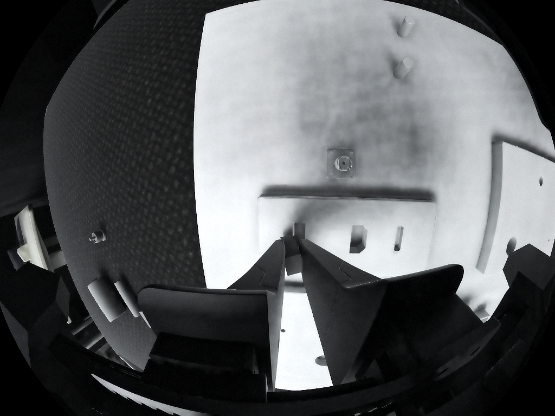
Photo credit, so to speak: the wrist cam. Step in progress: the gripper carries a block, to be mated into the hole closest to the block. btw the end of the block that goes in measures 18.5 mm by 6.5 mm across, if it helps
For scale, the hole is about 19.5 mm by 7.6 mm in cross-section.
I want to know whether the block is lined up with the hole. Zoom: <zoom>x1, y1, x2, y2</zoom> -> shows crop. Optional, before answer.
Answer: <zoom>240, 190, 340, 290</zoom>
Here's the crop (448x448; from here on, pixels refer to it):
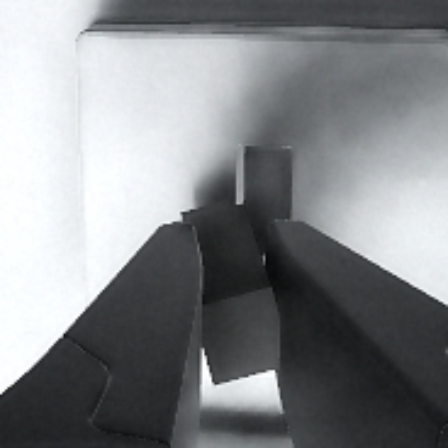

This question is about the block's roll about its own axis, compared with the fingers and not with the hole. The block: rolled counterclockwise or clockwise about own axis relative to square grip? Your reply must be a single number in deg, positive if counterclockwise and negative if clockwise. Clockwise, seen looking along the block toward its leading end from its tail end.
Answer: 13.7

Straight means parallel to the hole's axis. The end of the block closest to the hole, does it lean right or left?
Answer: It leans left.

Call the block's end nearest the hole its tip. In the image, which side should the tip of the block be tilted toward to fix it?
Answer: Right

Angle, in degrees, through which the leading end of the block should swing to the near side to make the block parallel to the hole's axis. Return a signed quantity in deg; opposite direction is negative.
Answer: 9.1

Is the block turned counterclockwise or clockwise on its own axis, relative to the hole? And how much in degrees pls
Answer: counterclockwise, 14.5 degrees

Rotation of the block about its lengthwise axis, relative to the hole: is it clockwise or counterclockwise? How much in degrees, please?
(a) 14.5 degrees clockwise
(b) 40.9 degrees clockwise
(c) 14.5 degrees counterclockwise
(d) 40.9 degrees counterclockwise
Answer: c

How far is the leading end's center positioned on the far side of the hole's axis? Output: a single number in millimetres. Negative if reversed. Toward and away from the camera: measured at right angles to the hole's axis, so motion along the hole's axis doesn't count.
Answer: 8.4

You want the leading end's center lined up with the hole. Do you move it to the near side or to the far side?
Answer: near side
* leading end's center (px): [220, 269]
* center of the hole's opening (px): [263, 215]
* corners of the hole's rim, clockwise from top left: [236, 145], [292, 147], [288, 282], [234, 280]
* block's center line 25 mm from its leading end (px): [241, 334]
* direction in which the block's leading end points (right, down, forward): [-0.04, -0.09, 1.00]
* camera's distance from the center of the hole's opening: 12.4 cm
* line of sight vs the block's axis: 17.9 degrees
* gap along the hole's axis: 2.5 mm
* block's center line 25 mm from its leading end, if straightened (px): [189, 354]
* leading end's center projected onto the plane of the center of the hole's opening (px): [222, 262]
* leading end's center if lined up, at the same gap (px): [261, 222]
